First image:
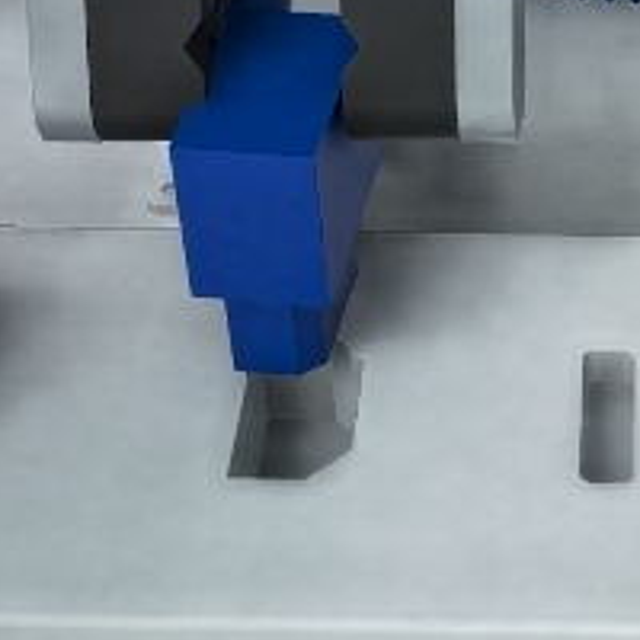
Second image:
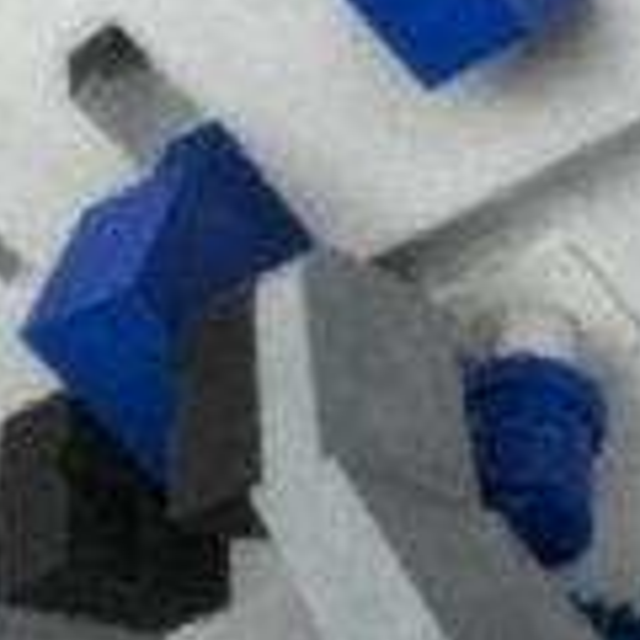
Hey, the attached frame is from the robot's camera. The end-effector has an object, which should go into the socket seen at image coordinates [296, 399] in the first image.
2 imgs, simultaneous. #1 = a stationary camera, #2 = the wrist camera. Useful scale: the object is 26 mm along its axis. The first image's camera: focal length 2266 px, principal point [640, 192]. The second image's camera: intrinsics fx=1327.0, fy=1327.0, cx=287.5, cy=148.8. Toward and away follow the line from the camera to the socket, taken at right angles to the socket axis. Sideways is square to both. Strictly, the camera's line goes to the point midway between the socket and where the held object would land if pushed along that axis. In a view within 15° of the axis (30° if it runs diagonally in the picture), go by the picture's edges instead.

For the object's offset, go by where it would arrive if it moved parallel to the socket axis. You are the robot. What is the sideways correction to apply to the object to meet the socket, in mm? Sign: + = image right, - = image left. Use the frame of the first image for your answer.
-1.1 mm

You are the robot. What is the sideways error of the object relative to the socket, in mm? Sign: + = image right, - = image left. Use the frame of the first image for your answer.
+1.1 mm

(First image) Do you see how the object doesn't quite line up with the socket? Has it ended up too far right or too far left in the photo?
It's ended up too far right.

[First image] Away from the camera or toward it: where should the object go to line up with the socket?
Toward it

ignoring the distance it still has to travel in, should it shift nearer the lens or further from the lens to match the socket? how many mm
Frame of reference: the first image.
nearer the lens, 10.9 mm
